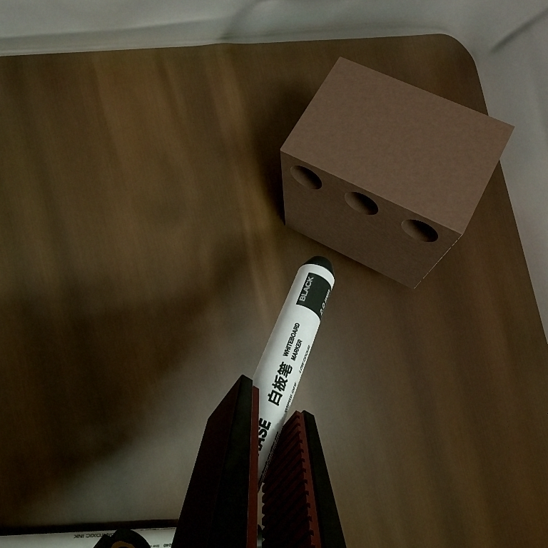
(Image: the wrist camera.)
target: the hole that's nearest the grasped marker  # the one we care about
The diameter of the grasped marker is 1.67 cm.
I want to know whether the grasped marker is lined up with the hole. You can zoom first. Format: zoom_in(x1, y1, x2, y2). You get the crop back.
zoom_in(200, 150, 480, 430)
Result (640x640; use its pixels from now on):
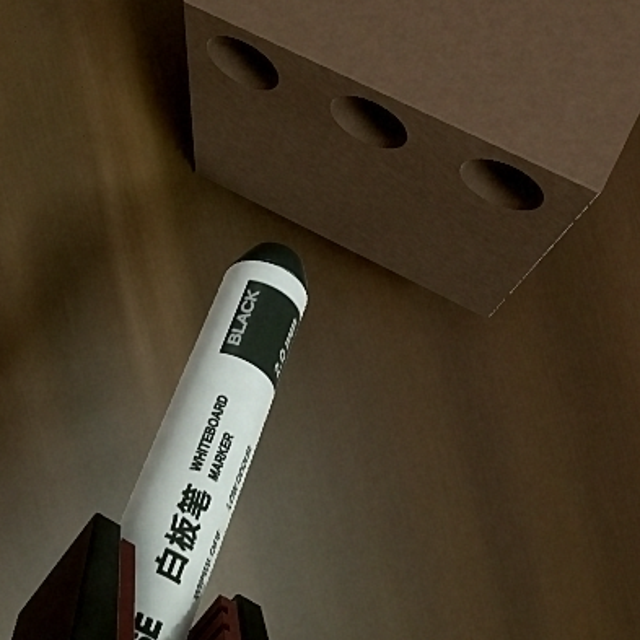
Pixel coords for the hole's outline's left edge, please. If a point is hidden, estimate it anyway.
(331, 102)
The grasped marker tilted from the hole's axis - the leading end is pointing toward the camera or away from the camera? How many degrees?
away, 19.2 degrees
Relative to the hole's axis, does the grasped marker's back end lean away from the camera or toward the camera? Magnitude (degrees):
toward, 19.2 degrees
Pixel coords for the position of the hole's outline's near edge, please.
(378, 104)
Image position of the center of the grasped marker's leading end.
(277, 258)
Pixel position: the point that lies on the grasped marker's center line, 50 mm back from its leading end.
(192, 476)
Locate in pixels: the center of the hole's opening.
(368, 122)
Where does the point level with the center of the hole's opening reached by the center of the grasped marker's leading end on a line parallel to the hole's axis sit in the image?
(357, 116)
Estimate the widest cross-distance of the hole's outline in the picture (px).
85 px
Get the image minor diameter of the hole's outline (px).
40 px
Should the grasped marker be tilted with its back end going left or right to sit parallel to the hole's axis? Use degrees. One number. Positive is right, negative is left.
-6.6
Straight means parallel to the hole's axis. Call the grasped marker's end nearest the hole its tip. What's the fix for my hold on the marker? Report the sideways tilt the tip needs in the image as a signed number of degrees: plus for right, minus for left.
6.6°
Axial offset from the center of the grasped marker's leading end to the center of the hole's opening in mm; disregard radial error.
35.3 mm
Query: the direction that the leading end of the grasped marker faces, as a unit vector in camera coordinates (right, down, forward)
[0.35, -0.75, 0.56]
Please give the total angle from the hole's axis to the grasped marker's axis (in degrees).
20.3 degrees
